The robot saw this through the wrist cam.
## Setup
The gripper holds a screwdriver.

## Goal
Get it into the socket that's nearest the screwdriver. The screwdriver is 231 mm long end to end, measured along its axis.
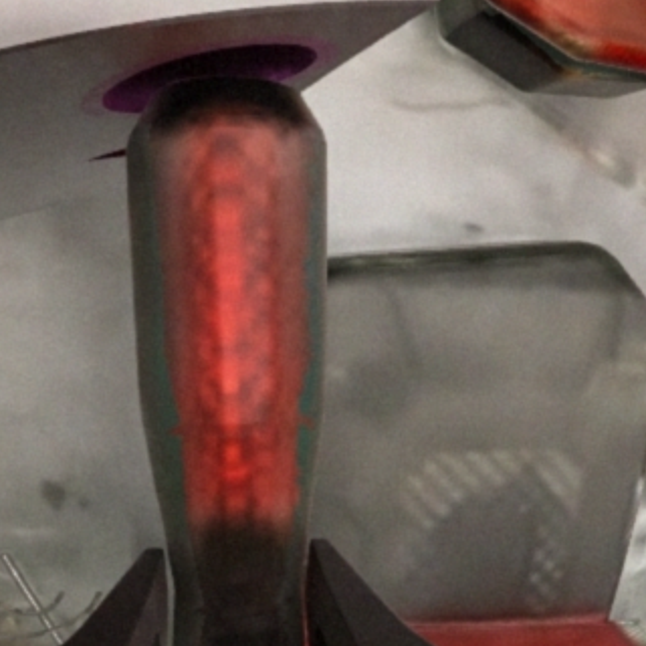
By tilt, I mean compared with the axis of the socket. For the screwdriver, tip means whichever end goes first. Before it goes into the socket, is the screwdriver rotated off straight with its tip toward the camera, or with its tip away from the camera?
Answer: It's rotated with its tip away from the camera.
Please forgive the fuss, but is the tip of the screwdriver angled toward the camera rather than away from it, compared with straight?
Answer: No
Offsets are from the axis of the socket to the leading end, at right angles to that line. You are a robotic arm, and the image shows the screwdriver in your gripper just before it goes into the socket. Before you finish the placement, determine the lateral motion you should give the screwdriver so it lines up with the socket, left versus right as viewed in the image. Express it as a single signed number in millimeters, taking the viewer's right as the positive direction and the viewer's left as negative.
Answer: -2 mm
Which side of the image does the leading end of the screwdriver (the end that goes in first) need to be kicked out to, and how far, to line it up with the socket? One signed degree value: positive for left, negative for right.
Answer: 9°
